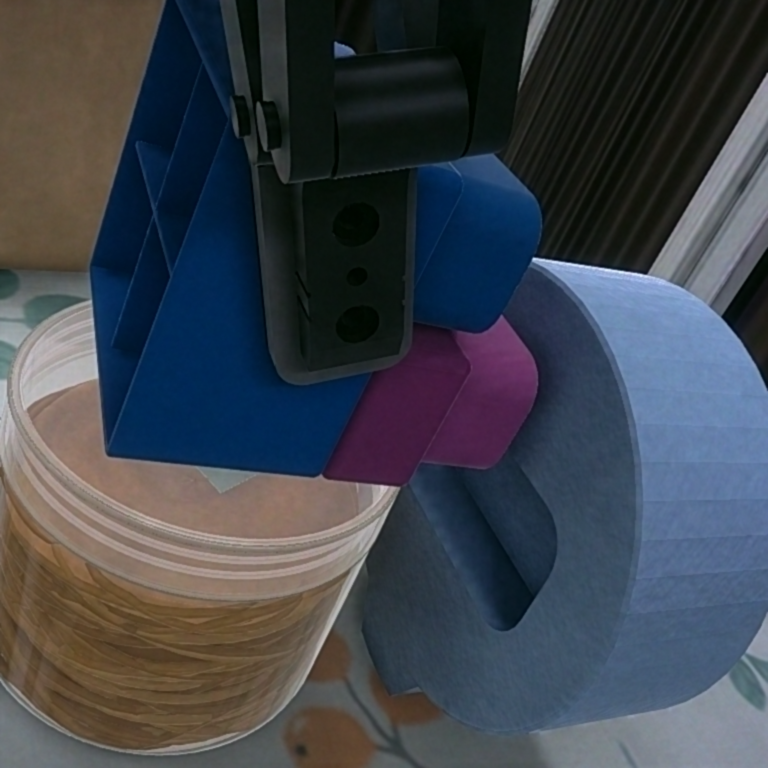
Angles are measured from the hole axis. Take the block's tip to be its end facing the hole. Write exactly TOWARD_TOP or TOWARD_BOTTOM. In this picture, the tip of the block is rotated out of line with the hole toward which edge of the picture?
TOWARD_BOTTOM
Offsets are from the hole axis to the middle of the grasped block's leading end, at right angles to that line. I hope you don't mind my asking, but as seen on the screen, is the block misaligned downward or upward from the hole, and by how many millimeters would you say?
Upward, 30.8 mm
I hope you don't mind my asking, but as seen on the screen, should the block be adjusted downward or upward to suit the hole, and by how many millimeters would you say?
Downward, 30.8 mm
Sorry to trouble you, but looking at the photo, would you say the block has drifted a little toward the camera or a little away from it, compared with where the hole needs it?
toward
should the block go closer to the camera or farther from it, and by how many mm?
farther from the camera, 3.3 mm
